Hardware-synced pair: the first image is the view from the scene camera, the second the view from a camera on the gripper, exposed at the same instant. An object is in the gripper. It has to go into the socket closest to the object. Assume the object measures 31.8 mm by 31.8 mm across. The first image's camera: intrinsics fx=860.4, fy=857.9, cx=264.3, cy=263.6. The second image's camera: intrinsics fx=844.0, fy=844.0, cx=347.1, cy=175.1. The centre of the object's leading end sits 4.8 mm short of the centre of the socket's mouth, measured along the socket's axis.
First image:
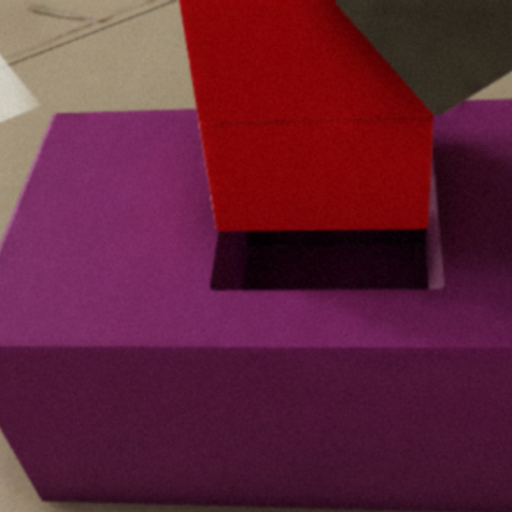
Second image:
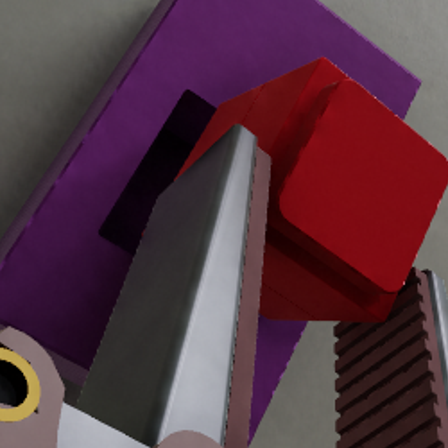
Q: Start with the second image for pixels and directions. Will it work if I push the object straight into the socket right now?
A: No. Tilt the object's rear end 3.9° up in the image and 3.2° toward the camera, pivoting on its leading end. Move the object 3.3 mm up in the image and 3.2 mm toward the camera. Then slide it straight in.
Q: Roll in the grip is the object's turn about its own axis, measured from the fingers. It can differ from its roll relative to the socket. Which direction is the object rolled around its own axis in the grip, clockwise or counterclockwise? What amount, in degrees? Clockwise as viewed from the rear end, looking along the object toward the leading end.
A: Clockwise, 0.1°
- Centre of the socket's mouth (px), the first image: (328, 209)
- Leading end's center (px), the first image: (324, 169)
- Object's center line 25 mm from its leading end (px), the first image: (317, 26)
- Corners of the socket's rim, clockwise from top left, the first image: (232, 144), (431, 139), (444, 289), (209, 290)
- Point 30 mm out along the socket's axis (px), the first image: (319, 50)
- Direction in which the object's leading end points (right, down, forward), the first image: [0.09, 0.75, 0.66]
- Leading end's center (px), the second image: (245, 211)
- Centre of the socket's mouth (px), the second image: (217, 205)
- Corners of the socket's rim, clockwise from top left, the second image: (186, 87), (321, 180), (248, 324), (96, 233)
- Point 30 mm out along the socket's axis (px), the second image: (279, 179)
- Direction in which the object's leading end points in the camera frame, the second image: [-0.56, 0.13, 0.82]
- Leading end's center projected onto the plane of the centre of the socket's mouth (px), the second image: (236, 214)
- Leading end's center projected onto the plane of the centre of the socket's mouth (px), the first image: (325, 191)
